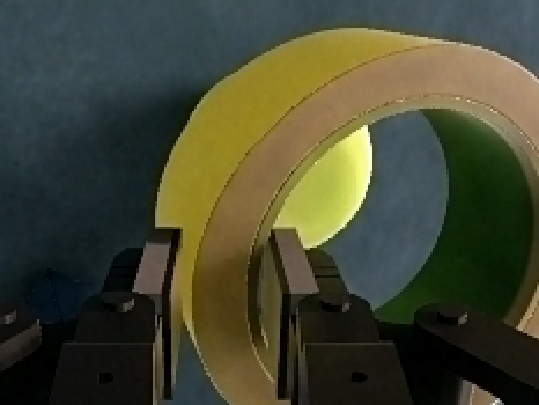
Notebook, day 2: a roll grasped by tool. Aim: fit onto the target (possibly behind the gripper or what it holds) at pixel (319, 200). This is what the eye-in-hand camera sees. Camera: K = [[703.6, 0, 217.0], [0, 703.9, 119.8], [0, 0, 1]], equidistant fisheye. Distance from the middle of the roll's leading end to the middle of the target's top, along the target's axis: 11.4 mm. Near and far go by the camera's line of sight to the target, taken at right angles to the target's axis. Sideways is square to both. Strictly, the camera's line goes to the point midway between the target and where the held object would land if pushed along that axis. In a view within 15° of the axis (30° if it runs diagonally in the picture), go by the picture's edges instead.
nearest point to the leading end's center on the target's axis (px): (337, 216)
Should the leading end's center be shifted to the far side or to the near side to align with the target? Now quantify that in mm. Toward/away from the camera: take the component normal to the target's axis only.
3 mm to the far side
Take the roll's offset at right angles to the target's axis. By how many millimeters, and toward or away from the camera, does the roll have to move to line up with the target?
3 mm away from the camera.
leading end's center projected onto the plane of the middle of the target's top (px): (317, 190)
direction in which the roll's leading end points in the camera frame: [-0.23, -0.18, 0.96]
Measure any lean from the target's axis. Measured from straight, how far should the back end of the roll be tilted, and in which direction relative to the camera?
12°, away from the camera
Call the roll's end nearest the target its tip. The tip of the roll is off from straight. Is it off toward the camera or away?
away
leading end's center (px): (336, 207)
